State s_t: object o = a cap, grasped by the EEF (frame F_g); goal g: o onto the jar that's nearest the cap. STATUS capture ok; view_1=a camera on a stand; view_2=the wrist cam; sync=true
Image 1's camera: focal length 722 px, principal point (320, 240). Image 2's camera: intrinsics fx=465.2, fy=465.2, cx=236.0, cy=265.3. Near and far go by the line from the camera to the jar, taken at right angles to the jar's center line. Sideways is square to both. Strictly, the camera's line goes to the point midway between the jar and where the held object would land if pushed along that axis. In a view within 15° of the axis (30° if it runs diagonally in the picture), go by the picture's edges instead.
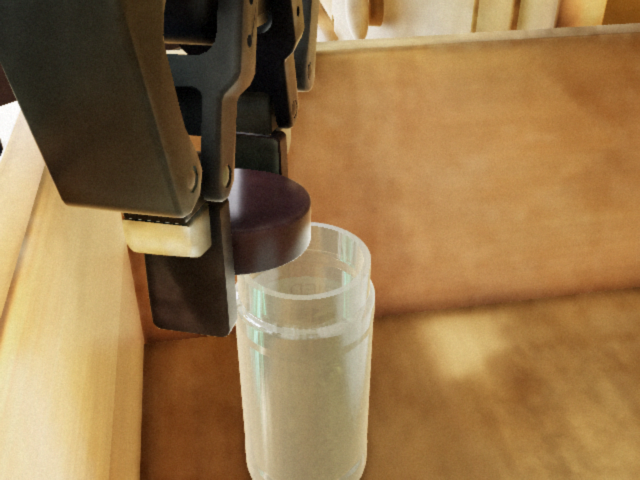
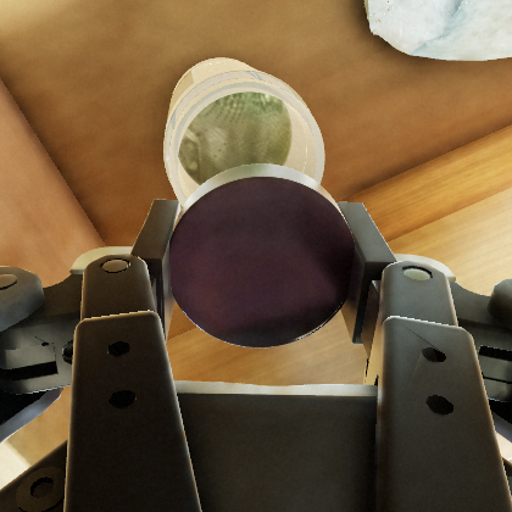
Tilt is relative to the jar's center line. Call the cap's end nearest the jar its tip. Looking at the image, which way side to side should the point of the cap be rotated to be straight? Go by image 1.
Right
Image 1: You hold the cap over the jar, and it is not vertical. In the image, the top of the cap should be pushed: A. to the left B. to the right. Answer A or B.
A
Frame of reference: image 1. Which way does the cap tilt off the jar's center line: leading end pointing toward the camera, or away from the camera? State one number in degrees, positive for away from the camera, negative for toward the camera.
-6
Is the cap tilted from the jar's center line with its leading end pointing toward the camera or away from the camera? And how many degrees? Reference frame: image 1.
6° toward
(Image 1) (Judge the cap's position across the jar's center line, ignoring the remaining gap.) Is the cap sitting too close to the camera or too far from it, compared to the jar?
Too far
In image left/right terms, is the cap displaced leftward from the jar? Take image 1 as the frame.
Yes
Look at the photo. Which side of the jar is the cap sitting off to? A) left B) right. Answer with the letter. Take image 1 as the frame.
A
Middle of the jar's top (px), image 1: (303, 257)
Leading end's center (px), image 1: (232, 236)
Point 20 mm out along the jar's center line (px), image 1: (302, 197)
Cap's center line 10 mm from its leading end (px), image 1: (231, 204)
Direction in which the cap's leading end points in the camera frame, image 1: [-0.03, 0.89, 0.46]
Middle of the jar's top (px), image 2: (248, 166)
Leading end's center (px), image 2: (259, 249)
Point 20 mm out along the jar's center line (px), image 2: (261, 191)
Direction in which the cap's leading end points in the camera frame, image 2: [0.01, -0.44, 0.90]
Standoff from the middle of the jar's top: 5.8 mm
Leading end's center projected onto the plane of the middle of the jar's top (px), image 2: (255, 240)
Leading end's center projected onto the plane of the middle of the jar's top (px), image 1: (234, 253)
